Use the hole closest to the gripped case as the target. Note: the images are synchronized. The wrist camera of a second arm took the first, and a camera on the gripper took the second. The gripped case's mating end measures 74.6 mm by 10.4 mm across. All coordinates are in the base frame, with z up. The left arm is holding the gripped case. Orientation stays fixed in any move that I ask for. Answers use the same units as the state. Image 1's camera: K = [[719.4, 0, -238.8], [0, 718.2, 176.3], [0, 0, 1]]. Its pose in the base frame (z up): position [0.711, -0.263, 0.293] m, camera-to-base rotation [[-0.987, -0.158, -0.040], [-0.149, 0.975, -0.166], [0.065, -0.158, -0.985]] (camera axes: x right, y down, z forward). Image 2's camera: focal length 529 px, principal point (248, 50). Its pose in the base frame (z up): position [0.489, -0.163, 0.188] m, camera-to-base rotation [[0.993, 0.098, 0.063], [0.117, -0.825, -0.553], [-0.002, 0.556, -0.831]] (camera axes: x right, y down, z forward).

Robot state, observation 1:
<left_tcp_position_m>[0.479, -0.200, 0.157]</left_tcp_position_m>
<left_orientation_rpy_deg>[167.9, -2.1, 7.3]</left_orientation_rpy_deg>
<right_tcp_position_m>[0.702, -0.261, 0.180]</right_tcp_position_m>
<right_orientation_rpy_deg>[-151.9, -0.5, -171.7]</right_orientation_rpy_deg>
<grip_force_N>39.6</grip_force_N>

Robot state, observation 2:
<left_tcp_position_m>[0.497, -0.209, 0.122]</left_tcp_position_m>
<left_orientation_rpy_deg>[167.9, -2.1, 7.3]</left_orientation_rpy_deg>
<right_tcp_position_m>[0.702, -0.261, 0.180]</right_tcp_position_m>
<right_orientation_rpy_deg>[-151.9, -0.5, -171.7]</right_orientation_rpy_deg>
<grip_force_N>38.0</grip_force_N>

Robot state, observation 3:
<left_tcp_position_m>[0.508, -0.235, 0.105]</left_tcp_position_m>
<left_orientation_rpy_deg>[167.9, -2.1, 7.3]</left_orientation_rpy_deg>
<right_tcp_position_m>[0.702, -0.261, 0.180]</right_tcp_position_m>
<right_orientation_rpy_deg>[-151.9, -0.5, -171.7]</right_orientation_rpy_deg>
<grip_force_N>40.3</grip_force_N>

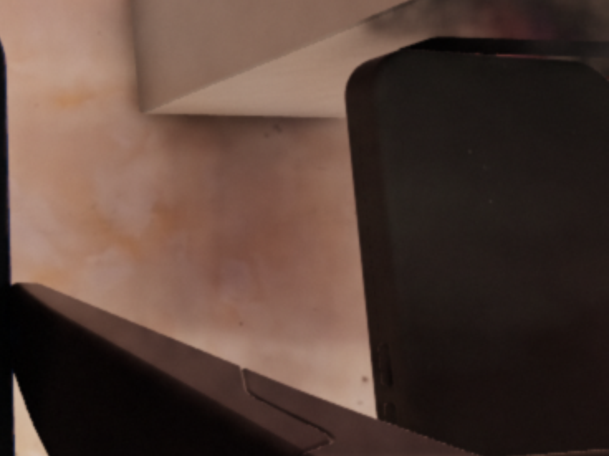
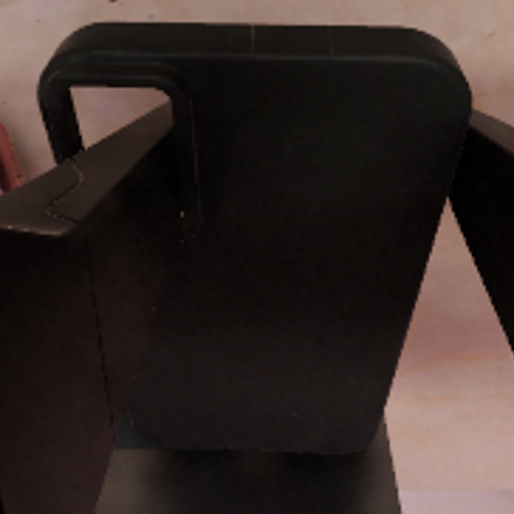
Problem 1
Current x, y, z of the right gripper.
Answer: [0.702, -0.261, 0.180]
